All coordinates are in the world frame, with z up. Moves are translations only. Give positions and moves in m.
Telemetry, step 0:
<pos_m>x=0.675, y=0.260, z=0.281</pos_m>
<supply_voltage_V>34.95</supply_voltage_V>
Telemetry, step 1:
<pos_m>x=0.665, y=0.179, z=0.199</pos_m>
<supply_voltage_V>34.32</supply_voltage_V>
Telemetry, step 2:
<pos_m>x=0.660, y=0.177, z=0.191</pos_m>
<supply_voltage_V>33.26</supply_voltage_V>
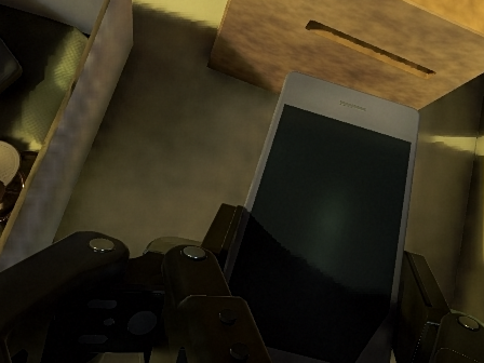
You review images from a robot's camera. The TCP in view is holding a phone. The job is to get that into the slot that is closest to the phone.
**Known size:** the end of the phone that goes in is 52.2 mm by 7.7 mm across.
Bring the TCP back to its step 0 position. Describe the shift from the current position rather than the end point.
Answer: x=0.015, y=0.083, z=0.090
